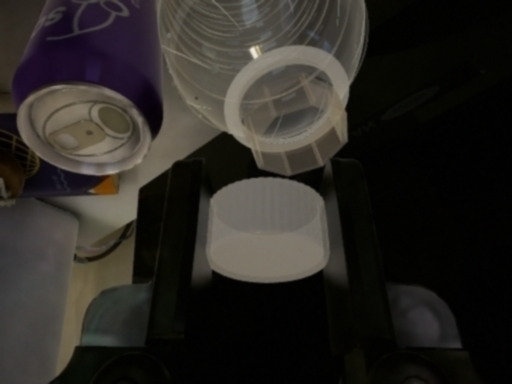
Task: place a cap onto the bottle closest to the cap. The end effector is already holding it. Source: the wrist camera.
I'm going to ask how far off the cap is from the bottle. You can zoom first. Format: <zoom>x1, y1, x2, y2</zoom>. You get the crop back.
<zoom>150, 60, 390, 300</zoom>
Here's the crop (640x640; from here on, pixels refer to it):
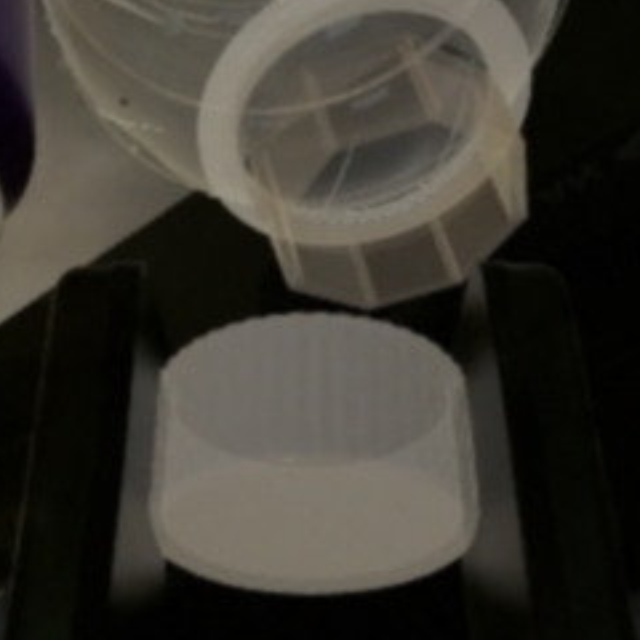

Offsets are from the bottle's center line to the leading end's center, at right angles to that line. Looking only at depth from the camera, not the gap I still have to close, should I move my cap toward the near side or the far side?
Toward the near side.

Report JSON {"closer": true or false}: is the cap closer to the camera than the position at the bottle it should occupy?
{"closer": false}

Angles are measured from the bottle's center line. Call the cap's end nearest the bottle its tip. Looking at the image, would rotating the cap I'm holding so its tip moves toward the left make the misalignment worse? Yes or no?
No

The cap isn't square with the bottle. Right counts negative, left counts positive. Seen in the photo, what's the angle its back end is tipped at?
11°
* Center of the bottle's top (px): (401, 220)
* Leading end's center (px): (310, 404)
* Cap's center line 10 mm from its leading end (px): (311, 503)
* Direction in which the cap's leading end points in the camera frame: [0.01, -0.82, 0.57]
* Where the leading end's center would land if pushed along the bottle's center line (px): (294, 338)
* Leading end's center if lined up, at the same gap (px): (425, 289)
